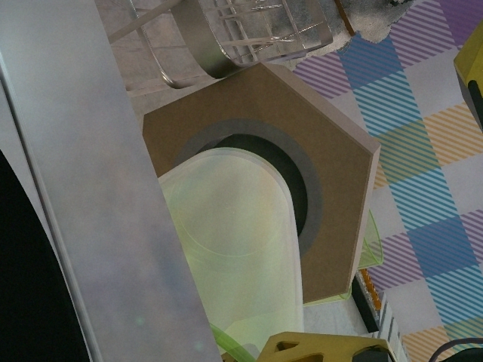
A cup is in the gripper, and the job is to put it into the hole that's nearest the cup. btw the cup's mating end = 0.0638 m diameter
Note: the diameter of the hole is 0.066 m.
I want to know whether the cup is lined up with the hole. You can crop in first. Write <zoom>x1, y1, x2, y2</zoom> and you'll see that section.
<zoom>80, 90, 320, 330</zoom>
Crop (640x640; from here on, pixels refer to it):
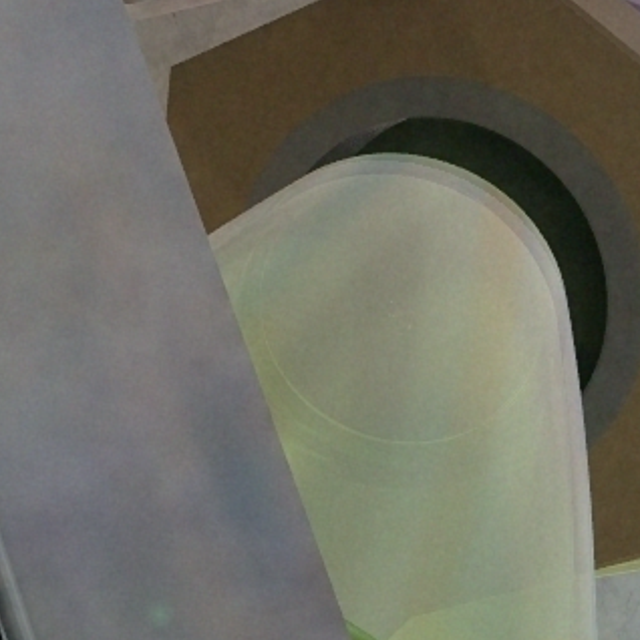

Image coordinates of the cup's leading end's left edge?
(240, 309)

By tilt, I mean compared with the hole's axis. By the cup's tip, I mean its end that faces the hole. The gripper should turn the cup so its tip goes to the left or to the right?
So the tip goes to the right.

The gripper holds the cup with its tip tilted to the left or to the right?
The tip is tilted to the left.

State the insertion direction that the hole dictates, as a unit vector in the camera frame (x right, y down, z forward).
[0.32, -0.17, 0.93]

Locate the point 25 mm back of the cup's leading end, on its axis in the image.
(371, 372)

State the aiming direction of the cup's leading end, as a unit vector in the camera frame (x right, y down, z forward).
[0.17, -0.34, 0.92]

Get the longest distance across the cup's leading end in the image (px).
335

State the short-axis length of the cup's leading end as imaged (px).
301

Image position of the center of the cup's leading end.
(400, 311)

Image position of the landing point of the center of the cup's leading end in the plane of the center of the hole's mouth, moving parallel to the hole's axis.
(431, 292)

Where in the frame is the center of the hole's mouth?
(431, 295)

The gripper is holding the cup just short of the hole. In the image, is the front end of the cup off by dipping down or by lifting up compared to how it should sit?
up

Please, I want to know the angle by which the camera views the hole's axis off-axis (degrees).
22
